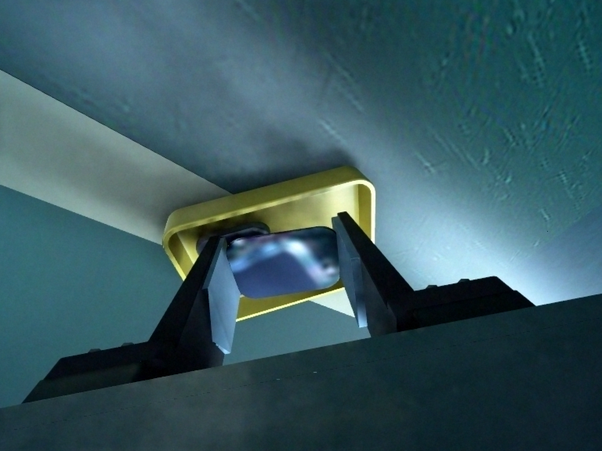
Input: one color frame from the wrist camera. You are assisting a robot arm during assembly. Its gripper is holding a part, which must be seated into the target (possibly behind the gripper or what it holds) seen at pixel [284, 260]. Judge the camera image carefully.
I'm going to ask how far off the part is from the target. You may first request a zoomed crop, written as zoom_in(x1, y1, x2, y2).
zoom_in(50, 30, 420, 400)
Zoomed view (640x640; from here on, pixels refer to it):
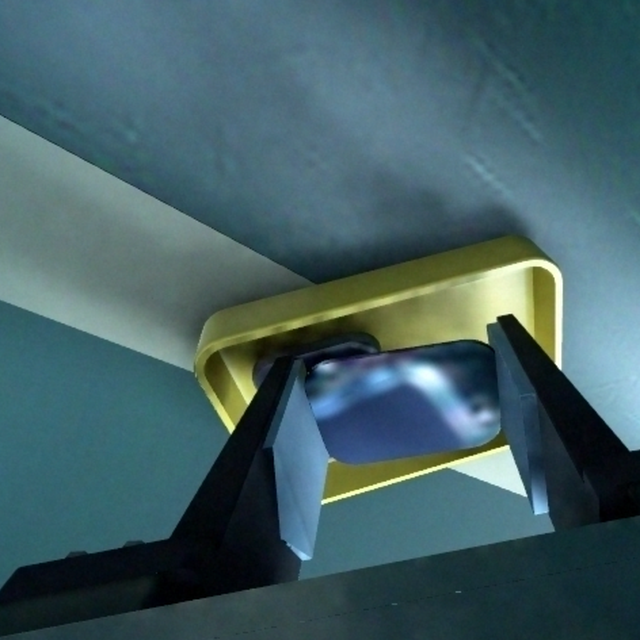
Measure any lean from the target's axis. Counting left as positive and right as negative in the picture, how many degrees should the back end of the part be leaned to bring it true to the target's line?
-8°
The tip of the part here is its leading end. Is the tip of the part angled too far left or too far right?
Too far right
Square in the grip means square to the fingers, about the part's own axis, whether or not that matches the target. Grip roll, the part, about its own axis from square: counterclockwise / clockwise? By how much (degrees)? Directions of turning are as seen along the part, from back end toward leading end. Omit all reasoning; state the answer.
Clockwise, 2°
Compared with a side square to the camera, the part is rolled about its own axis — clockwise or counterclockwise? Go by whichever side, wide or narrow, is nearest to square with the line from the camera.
Counterclockwise
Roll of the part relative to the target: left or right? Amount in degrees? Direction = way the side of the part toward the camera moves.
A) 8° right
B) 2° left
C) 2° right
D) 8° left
C
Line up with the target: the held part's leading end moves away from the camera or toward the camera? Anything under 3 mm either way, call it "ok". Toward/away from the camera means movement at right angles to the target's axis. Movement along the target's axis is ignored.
Away
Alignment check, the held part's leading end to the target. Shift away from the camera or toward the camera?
Away
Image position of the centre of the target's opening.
x=404, y=399
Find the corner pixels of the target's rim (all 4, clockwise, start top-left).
x=192, y=354, x=555, y=258, x=555, y=431, x=284, y=511
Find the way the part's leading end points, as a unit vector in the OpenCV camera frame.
[-0.11, -0.62, 0.77]
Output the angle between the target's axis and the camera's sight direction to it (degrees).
46°
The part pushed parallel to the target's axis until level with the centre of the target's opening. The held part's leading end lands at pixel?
x=400, y=376
